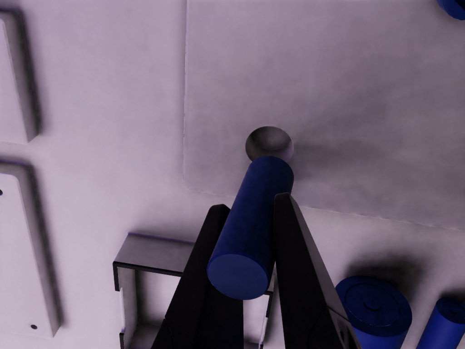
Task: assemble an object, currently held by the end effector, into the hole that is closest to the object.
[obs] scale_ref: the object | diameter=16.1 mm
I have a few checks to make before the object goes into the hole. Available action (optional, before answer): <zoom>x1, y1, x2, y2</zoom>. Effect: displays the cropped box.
<zoom>140, 70, 380, 310</zoom>
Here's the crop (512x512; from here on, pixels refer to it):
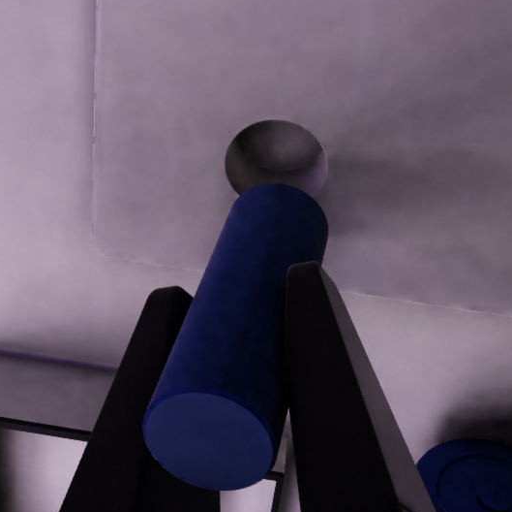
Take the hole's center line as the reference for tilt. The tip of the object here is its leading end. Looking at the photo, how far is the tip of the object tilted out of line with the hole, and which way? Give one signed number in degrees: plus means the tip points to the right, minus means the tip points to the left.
6°
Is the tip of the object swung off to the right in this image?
Yes.
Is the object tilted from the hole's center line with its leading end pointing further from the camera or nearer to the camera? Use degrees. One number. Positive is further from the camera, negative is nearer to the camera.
0
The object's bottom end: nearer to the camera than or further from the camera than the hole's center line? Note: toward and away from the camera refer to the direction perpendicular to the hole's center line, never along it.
Further
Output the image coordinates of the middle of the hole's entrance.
x=275, y=166
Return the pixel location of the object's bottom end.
x=278, y=226
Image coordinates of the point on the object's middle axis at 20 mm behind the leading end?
x=254, y=298
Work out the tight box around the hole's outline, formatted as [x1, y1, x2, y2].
[225, 120, 326, 209]
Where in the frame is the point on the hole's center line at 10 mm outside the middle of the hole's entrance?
x=271, y=196
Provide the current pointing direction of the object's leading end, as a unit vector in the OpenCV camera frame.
[0.24, -0.51, 0.83]
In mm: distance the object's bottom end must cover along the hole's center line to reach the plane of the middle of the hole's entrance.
10.6 mm
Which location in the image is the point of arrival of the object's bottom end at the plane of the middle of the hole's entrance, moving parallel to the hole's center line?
x=282, y=192
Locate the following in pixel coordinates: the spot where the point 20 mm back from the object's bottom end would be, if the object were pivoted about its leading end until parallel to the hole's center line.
x=268, y=301
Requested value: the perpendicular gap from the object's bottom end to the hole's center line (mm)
5.1
